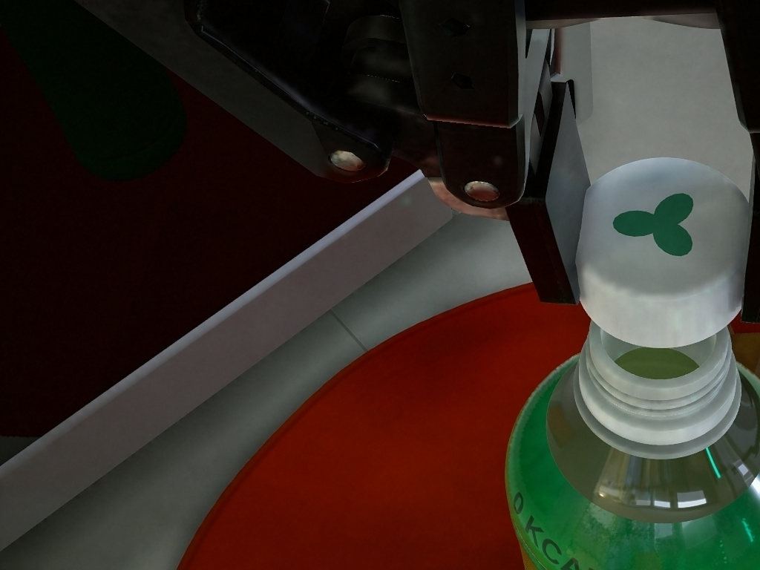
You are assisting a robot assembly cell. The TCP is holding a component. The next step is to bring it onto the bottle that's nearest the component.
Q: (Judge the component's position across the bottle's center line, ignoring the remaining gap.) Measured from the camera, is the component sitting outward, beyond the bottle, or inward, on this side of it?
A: Outward
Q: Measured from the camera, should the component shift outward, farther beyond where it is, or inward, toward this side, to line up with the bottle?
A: Inward
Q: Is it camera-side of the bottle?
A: No.
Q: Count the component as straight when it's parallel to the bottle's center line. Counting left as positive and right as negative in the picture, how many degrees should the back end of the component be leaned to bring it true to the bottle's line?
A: -2°
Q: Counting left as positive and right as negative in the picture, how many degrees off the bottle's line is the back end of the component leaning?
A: 2°
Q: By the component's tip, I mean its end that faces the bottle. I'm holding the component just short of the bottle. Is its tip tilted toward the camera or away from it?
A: Away from the camera.
